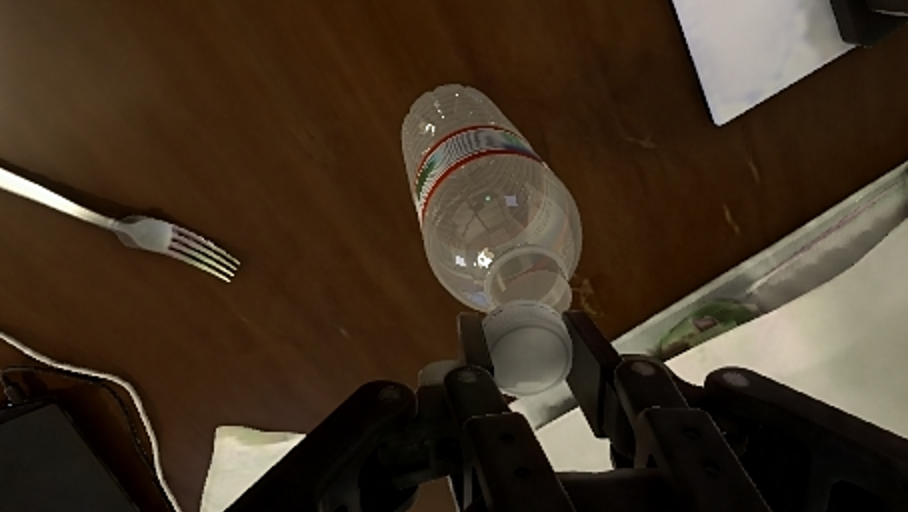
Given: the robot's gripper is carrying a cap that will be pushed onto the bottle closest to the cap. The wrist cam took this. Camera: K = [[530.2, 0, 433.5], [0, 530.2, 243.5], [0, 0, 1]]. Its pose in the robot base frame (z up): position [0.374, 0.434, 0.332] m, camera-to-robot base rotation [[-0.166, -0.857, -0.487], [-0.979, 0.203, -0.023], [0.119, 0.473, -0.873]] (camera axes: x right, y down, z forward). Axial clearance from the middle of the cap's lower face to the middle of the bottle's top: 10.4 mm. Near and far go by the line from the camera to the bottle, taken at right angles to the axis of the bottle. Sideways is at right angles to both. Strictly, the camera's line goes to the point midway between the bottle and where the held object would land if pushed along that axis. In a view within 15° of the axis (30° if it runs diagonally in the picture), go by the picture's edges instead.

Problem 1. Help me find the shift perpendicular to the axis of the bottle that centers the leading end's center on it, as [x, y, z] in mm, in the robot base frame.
[5.2, -8.1, 0.0]

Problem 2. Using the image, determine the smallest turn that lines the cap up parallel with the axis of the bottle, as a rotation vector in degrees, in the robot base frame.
[4, -8, 0]

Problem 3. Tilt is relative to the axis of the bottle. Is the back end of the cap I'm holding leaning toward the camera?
Yes.

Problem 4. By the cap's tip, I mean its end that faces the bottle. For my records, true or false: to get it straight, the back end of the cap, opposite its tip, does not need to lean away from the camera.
False

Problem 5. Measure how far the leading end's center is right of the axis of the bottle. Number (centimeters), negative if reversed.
-0.92

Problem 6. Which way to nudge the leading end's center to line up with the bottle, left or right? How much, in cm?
0.92 cm right

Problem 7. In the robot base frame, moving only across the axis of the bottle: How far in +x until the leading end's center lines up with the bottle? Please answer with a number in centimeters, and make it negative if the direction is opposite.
0.52

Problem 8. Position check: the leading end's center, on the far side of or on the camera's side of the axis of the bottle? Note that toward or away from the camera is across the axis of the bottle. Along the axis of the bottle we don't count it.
far side

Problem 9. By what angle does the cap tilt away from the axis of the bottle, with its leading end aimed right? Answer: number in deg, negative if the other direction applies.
2

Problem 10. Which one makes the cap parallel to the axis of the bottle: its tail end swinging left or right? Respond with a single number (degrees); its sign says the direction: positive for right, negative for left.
2

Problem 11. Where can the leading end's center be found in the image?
(521, 339)

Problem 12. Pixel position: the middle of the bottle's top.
(535, 302)

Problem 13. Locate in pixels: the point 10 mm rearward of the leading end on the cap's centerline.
(527, 357)

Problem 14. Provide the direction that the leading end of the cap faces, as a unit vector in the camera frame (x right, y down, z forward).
[-0.03, -0.36, 0.93]

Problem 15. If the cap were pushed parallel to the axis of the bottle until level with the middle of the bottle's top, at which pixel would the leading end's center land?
(512, 320)

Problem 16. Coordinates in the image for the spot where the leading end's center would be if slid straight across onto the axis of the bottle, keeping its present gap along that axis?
(545, 321)
